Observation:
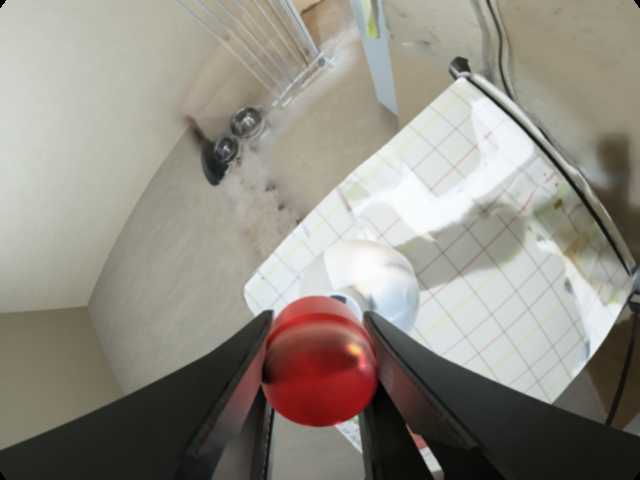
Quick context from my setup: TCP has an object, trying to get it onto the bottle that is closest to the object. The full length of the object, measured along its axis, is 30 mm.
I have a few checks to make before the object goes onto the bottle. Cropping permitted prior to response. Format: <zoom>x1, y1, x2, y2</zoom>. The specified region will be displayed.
<zoom>200, 190, 430, 420</zoom>
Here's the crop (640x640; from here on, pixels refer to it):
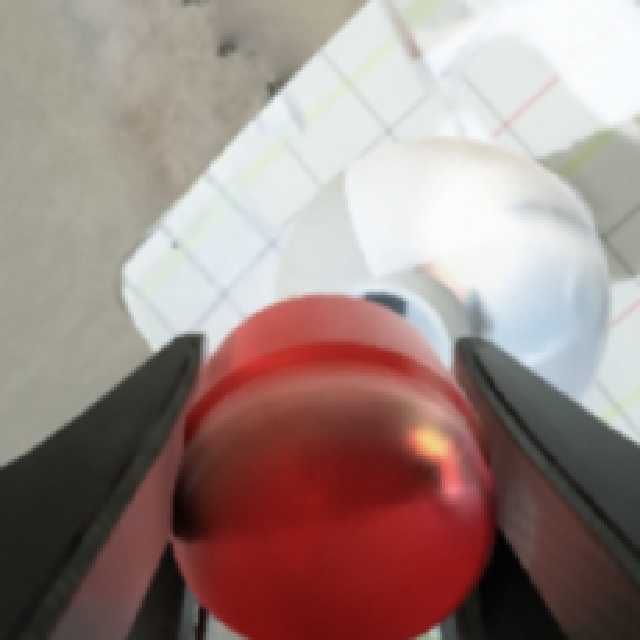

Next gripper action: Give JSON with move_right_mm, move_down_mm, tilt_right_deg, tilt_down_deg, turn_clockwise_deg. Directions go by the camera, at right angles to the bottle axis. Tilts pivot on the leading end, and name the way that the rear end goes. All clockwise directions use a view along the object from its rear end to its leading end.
{"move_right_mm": -3.1, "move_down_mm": 0.3, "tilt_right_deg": -22, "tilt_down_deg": -3, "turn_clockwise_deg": 0}

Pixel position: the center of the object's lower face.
(325, 412)

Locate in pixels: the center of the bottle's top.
(379, 354)

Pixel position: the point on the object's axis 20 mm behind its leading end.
(332, 490)

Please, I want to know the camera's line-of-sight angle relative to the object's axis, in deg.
20

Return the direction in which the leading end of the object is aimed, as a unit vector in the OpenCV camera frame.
[-0.04, 0.01, 1.00]

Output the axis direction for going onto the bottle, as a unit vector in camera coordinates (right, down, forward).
[0.34, 0.05, 0.94]

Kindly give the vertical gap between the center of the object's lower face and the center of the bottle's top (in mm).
31.2

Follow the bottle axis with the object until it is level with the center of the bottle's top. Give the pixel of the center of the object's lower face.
(398, 353)
